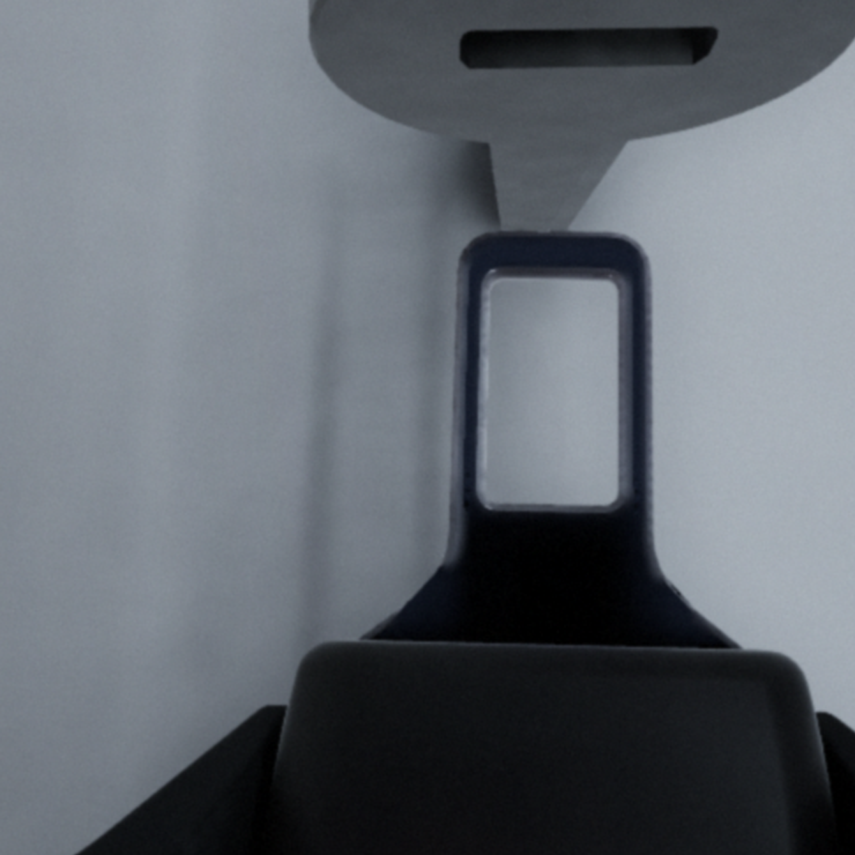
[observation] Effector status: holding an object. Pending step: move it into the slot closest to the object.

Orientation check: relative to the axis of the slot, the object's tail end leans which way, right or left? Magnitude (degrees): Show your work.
Leading end at (554, 233)
50 mm back along its center line: (548, 741)
If it were straight, that would be at (578, 737)
The difference has a component of 29.8 px left
At about 10.55 px/mm, that's 29.8 / 10.55 = 2.8 mm
Its tail end leans asin(2.8 / 50) = 3° that way, so its leading end points right
So: left, 3°
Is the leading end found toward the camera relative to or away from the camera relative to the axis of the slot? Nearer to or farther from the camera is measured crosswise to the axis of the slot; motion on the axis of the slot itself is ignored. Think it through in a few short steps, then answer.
Leading end at (554, 233), slot at (586, 48)
Gap along the axis ≈ 17.2 mm
Pushed straight in, it lands at (546, 76)
Its miss has a component of 24.8 px away from the camera
Scale that way ≈ 4.2 px/mm
Offset = 24.8 / 4.2 = 5.9 mm
So: away
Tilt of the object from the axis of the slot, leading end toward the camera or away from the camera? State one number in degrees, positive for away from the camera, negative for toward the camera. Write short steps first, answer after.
Leading end at (554, 233)
50 mm back along its center line: (548, 741)
If it were straight, that would be at (578, 737)
The difference has a component of 5.1 px toward the camera
At about 1.92 px/mm, that's 5.1 / 1.92 = 2.7 mm
Its tail end leans asin(2.7 / 50) = 3° that way, so its leading end points away from the camera
So: 3
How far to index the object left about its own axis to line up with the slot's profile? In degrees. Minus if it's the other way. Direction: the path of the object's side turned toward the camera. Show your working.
Across its leading end, its midline runs from (468, 232) to (640, 234)
Matched to the slot, that would run from (468, 230) to (639, 236)
So it's rolled about 5° left
So: -5
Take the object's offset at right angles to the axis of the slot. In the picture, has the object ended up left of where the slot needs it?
Yes
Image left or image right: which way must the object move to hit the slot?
Image right
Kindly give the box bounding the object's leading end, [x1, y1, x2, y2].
[468, 228, 640, 238]
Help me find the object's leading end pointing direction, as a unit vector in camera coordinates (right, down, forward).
[0.02, -0.98, 0.21]
